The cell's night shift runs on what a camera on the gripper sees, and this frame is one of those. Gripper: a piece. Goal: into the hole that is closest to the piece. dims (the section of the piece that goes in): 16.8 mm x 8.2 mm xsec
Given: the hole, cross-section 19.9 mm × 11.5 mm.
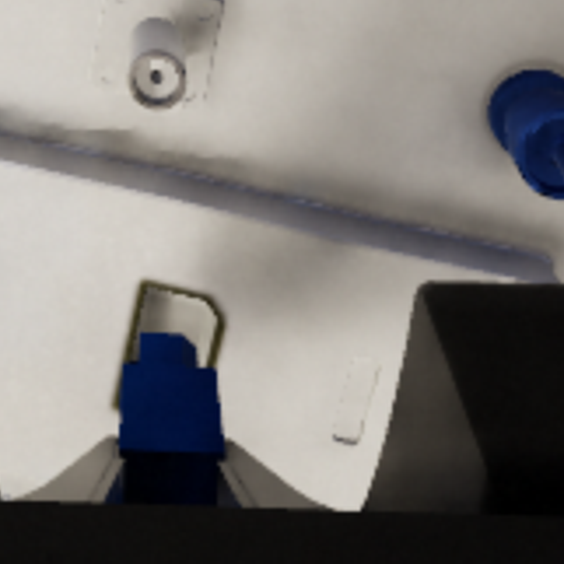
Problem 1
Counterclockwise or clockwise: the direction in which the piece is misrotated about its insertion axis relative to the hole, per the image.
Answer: counterclockwise
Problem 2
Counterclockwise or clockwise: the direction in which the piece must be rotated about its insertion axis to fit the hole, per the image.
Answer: clockwise
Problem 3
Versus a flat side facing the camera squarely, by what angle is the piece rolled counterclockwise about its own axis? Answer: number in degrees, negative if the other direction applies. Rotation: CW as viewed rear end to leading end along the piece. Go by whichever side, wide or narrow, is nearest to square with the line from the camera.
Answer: -1
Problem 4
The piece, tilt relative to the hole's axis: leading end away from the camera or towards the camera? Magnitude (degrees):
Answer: 0°
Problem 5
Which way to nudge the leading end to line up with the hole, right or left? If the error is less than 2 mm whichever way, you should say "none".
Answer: none
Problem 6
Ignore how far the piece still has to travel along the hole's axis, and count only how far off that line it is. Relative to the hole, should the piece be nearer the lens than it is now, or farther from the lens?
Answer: Farther
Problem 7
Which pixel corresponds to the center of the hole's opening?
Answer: (170, 355)
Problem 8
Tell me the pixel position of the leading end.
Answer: (167, 388)
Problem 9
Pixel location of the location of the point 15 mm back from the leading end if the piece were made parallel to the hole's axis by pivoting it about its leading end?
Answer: (166, 465)
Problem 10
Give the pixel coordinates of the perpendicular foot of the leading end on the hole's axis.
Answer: (169, 420)
